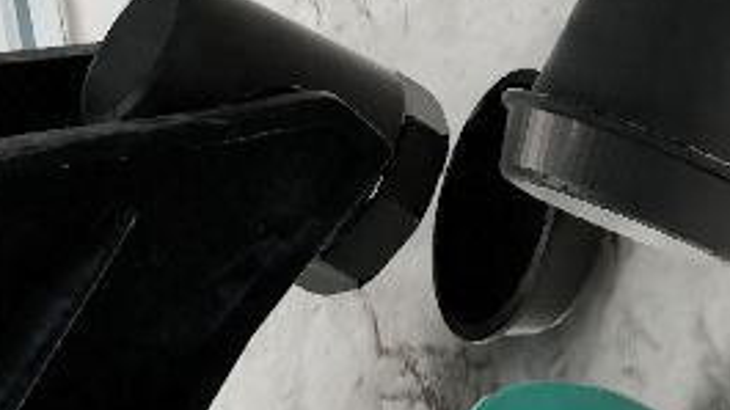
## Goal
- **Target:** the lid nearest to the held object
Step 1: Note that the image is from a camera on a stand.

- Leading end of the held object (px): [379, 196]
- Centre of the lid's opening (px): [493, 203]
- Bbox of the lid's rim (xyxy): [436, 83, 554, 323]
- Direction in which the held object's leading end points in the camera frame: [0.76, 0.46, 0.47]
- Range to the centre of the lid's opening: 53.5 cm
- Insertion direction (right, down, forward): [0.87, 0.21, 0.44]
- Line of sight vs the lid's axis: 65 degrees
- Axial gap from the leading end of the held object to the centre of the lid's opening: 8.1 mm
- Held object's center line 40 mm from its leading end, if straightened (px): [101, 130]
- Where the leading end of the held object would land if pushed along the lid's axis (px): [432, 209]
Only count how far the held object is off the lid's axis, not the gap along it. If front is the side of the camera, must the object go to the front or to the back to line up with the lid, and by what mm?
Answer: To the front, 18.3 mm.
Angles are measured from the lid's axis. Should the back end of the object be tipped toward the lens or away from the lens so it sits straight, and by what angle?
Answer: Away from the lens, 3°
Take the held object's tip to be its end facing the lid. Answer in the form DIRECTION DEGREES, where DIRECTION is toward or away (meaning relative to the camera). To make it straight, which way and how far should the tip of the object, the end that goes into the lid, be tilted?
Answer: toward 3
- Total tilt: 16 degrees
